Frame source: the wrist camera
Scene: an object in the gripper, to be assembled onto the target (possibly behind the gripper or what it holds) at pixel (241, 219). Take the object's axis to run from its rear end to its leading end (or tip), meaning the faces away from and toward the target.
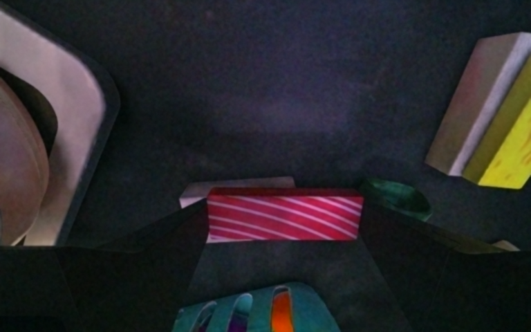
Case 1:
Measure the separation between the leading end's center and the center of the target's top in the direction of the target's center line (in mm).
12 mm
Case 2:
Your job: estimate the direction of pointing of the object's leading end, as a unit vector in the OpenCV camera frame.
[-0.01, -0.31, 0.95]
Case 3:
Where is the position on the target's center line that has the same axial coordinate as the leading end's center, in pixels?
[239, 233]
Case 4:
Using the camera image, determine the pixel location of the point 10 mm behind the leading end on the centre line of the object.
[284, 218]
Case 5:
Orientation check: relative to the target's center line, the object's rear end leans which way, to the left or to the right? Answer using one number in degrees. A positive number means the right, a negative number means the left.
-1
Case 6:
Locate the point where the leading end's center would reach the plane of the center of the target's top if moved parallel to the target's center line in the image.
[280, 196]
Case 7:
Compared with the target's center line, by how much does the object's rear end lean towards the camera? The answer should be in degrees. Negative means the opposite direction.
6
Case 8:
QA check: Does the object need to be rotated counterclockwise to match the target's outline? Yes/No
Yes
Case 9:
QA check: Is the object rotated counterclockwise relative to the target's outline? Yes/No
No
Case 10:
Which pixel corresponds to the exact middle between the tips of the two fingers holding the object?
[279, 207]
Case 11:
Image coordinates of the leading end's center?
[282, 208]
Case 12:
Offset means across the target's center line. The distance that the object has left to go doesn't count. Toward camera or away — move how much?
18 mm away from the camera.
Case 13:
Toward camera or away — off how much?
18 mm toward the camera.
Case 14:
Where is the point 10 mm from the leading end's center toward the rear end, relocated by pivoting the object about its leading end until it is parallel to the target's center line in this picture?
[284, 220]
